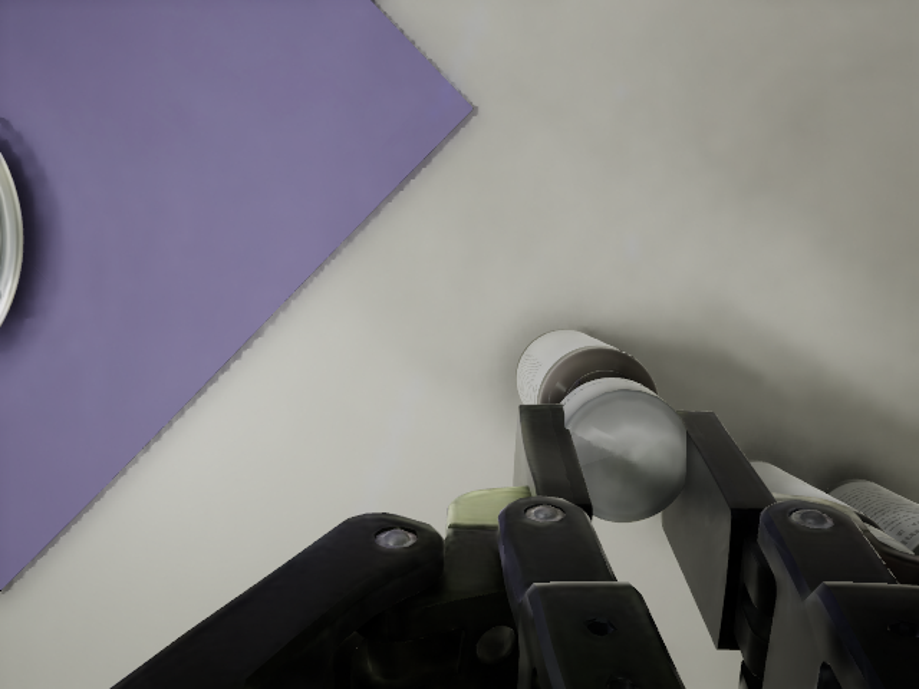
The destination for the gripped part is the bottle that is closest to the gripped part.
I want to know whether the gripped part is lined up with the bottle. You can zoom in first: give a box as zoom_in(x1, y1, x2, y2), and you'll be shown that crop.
zoom_in(470, 300, 700, 530)
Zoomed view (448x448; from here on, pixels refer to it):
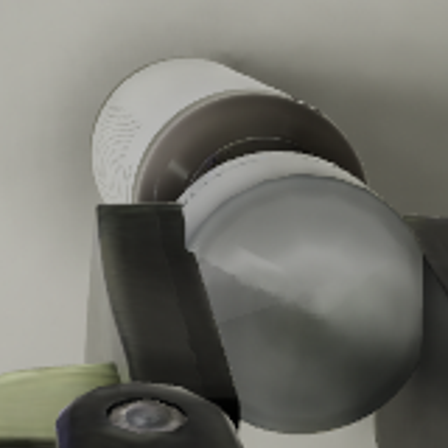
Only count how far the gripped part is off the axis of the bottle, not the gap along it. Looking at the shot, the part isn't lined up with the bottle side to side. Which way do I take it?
Right
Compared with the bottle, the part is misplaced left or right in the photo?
Left
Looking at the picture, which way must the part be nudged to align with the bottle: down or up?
Up
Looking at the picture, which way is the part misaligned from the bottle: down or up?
Down
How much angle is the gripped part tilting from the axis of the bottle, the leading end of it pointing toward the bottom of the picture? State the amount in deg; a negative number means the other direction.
-1
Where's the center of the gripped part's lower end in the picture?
[274, 275]
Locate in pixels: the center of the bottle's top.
[270, 224]
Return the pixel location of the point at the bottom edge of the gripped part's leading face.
[272, 398]
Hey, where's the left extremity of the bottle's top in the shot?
[187, 224]
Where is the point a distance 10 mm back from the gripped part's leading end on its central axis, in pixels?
[296, 298]
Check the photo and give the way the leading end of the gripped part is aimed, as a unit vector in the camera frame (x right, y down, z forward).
[-0.04, -0.10, 0.99]
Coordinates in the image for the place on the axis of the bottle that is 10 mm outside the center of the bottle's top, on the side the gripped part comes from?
[288, 239]
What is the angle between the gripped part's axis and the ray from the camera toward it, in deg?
15 deg
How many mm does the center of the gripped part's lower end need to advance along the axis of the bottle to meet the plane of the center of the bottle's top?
Hard to tell when looking along the axis: probably 12 to 33 mm. A side view would help.
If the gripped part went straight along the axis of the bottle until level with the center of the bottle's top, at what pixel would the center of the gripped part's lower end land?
[232, 234]
